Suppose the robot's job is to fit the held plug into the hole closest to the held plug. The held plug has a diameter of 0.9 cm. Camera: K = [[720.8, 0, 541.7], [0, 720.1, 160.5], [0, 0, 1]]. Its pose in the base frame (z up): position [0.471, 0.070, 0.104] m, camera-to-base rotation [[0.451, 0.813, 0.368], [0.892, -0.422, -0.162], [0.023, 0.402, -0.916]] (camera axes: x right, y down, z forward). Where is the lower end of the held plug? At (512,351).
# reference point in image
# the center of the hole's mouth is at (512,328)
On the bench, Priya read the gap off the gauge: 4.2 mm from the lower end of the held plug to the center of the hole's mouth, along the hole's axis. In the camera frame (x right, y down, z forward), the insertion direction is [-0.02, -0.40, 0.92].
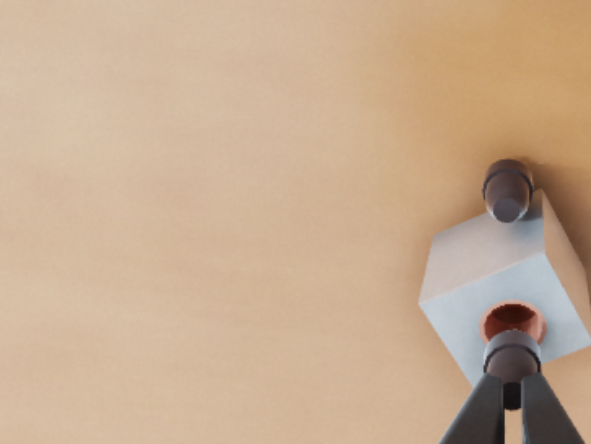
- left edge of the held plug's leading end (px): (484,351)
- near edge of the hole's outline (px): (513,303)
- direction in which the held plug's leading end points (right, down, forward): [-0.03, -0.25, 0.97]
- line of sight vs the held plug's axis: 29 degrees
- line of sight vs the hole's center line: 37 degrees
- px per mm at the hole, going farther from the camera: 4.9
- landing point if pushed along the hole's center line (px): (513,335)
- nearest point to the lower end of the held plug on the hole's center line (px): (512,343)
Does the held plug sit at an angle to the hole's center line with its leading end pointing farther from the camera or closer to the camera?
farther
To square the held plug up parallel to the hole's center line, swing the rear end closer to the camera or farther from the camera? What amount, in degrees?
farther, 9 degrees
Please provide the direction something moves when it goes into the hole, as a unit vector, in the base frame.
[0.00, 0.00, -1.00]
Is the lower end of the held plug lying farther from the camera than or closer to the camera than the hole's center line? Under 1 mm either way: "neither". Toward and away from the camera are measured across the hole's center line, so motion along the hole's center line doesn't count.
farther
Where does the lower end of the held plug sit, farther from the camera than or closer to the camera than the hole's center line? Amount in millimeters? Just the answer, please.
farther, 1.6 mm
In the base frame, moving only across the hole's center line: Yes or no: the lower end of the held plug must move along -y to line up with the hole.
no
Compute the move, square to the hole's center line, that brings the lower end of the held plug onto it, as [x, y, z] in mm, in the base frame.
[-1.4, 0.7, 0.0]
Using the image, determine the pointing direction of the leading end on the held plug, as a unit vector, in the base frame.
[0.14, -0.08, -0.99]
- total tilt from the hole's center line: 9 degrees
